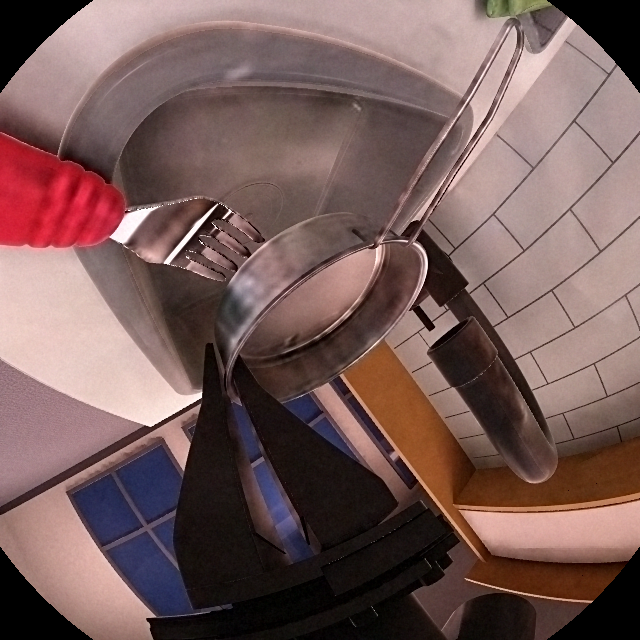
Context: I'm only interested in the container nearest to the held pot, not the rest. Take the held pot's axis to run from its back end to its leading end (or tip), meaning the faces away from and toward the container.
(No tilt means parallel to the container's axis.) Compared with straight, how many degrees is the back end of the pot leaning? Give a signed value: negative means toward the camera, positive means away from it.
-14.3°
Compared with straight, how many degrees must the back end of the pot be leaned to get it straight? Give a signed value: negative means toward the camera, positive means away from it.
+14.3°
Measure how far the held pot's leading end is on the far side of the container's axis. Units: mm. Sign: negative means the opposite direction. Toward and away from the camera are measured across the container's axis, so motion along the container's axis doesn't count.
-28.0
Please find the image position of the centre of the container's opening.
(300, 287)
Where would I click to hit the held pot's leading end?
(306, 297)
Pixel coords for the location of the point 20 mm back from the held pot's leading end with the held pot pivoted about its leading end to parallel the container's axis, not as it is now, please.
(332, 332)
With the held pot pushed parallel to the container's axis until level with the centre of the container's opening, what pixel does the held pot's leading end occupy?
(287, 272)
